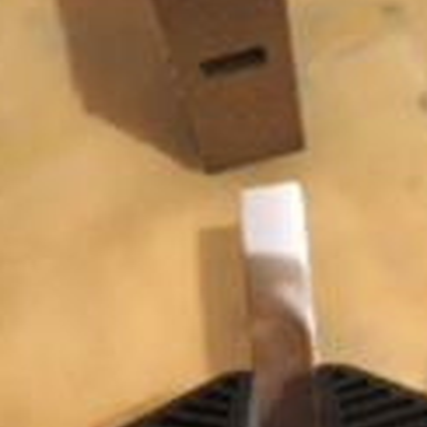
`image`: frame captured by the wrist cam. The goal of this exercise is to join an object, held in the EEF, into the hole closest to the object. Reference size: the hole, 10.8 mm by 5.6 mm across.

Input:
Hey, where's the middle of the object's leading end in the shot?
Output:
(269, 191)

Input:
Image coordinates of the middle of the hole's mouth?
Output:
(232, 63)

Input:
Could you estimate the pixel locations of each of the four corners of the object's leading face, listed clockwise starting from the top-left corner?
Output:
(237, 191), (296, 180), (302, 192), (243, 201)

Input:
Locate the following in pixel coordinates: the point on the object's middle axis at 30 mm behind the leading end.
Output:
(286, 377)

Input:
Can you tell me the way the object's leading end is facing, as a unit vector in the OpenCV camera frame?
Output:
[-0.09, -0.97, 0.24]

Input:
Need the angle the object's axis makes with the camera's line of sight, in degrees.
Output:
65°

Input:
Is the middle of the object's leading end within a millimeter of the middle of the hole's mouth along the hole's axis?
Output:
No

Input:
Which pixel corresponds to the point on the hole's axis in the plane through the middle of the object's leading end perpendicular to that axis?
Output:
(264, 174)

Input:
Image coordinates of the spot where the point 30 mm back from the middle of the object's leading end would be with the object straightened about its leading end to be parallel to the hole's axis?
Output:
(321, 371)

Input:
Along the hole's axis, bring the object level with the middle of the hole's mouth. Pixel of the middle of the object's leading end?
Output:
(238, 82)

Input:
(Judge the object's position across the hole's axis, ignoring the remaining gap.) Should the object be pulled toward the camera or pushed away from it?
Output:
pulled

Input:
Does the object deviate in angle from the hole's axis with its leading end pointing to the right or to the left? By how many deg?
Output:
Right, 10°

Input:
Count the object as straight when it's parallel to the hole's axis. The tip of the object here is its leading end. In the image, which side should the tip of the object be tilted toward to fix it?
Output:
Left

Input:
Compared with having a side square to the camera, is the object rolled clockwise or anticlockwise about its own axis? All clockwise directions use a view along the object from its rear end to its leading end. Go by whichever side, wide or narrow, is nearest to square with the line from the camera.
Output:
Anticlockwise
